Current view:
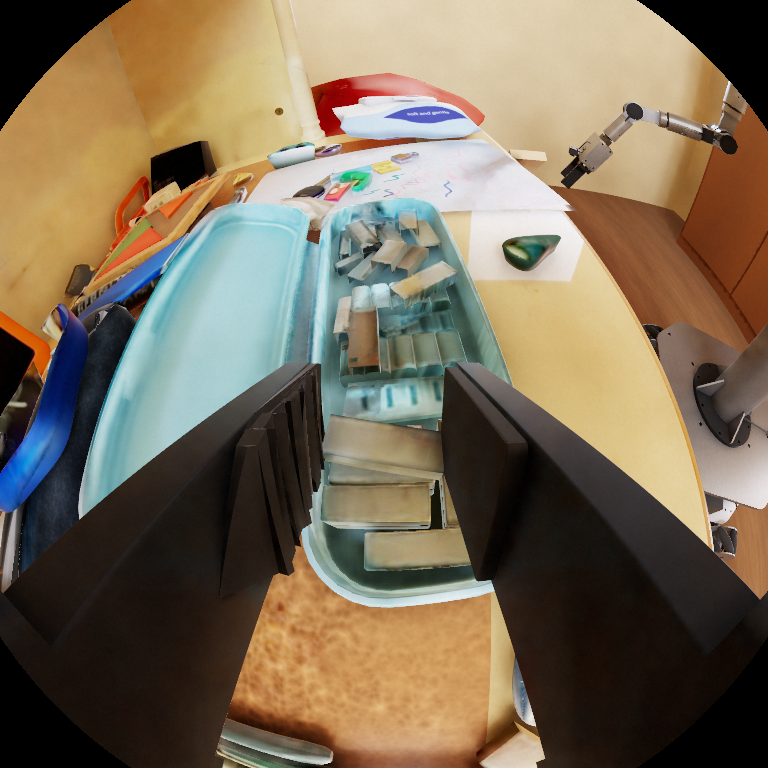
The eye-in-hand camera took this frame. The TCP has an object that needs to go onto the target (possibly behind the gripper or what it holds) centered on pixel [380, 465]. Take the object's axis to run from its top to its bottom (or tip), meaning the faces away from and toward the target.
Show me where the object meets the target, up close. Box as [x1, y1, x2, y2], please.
[250, 290, 490, 530]
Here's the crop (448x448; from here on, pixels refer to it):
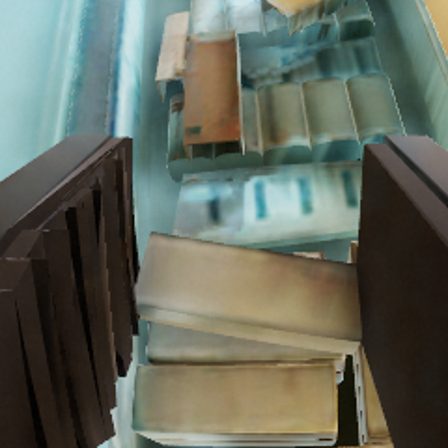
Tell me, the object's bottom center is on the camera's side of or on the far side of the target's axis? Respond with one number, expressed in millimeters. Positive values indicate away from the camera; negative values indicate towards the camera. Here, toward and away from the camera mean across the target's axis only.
0.9
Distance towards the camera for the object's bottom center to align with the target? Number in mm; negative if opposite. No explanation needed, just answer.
0.9
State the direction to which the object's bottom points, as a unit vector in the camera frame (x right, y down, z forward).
[0.00, 0.56, 0.83]
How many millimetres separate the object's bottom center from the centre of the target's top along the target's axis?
8.0 mm
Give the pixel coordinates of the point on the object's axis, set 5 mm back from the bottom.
[251, 289]
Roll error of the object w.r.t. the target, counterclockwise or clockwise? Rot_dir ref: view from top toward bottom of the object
Clockwise
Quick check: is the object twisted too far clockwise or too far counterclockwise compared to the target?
clockwise
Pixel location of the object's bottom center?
[251, 301]
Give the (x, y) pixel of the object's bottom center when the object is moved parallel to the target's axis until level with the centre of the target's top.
[256, 318]
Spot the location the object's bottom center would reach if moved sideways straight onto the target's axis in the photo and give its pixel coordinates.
[236, 312]
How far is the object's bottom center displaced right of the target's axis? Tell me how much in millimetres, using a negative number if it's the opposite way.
2.6
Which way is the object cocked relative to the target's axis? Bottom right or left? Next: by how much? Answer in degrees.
Left, 7°
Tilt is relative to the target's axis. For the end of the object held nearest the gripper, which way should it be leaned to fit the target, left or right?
left
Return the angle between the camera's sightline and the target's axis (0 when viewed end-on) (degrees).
19°
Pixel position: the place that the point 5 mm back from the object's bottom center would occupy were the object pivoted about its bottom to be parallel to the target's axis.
[246, 290]
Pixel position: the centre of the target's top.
[243, 328]
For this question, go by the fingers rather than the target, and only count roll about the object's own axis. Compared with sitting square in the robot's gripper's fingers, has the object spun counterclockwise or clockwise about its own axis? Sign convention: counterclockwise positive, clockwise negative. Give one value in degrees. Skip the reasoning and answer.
-10
